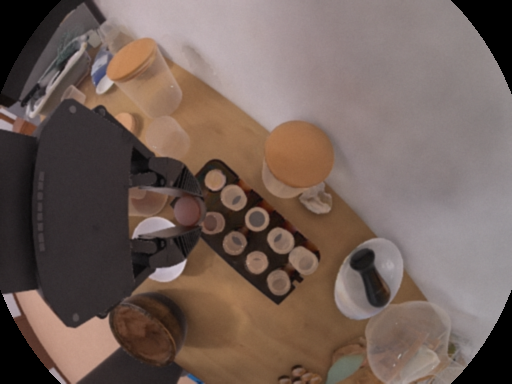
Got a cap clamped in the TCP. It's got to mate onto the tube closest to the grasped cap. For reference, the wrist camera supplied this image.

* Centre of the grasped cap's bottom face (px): [192, 210]
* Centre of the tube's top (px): [208, 223]
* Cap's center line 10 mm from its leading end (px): [188, 211]
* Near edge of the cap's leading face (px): [206, 211]
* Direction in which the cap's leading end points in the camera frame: [0.08, 0.06, 0.99]
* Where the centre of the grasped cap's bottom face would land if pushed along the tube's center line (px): [203, 212]
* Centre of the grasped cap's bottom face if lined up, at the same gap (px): [199, 223]

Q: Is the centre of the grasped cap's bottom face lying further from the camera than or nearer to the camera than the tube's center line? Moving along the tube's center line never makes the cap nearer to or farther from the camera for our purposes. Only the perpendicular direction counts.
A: Further

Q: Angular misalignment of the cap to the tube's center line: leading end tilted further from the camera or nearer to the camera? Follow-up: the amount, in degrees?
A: Nearer, 5°

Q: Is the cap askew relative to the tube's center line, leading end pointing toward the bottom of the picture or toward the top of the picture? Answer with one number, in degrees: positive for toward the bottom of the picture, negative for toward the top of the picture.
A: -5
